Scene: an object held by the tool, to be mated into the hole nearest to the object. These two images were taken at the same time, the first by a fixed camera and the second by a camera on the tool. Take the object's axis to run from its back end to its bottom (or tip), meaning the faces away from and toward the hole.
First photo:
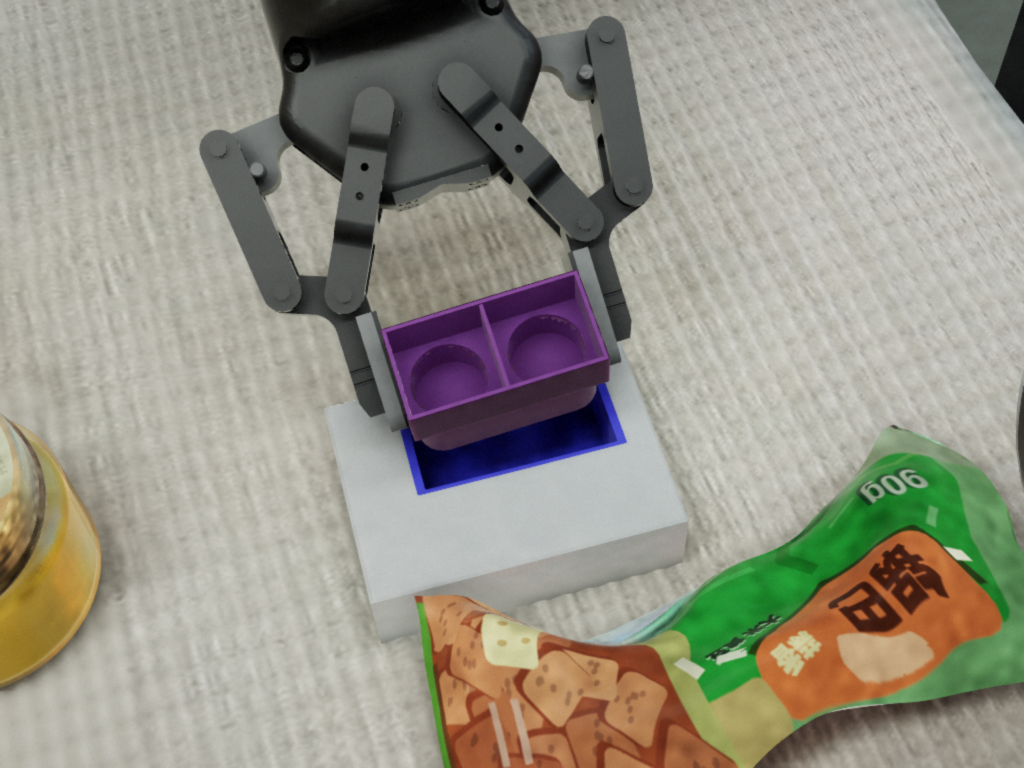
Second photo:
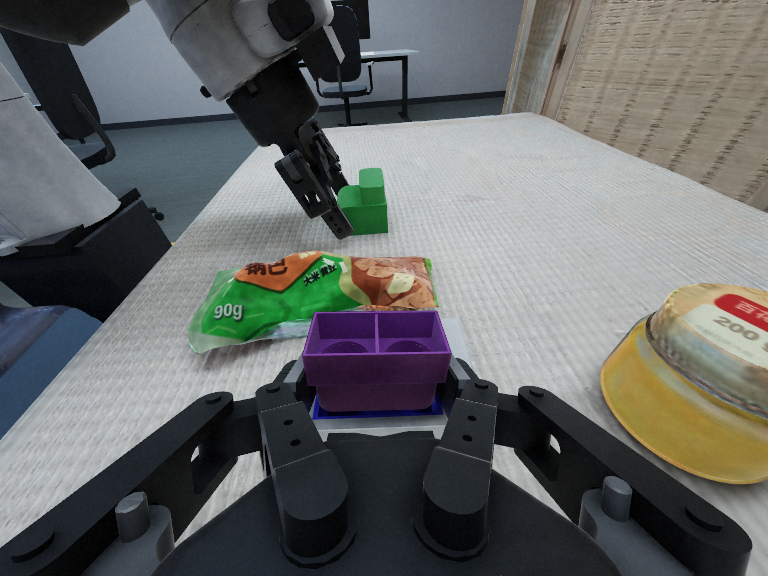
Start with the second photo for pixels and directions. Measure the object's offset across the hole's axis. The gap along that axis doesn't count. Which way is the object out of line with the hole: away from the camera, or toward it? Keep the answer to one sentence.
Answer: It is out of line toward the camera.

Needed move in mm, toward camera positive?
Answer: -6.5 mm

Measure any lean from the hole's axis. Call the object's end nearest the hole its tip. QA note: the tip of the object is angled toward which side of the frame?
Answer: Left

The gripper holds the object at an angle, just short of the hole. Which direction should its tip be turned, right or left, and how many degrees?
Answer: Right, 5 degrees

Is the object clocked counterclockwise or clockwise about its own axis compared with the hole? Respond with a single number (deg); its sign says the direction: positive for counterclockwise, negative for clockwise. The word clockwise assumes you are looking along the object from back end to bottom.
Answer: 2

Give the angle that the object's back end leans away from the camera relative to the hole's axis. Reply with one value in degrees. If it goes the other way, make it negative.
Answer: 10
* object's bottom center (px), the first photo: (502, 390)
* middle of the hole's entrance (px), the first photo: (509, 423)
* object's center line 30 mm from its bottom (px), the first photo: (496, 355)
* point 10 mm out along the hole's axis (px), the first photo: (507, 407)
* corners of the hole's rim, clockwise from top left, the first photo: (402, 406), (588, 360), (617, 441), (425, 490)
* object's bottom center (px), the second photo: (376, 387)
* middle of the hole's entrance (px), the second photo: (377, 386)
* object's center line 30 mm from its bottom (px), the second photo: (376, 345)
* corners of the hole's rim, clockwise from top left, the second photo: (325, 363), (429, 359), (437, 412), (317, 416)
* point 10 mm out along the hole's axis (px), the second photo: (376, 376)
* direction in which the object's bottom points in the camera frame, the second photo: [-0.02, 0.86, 0.52]
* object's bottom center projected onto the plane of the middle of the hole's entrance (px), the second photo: (377, 396)
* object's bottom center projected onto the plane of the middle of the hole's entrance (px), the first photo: (503, 407)
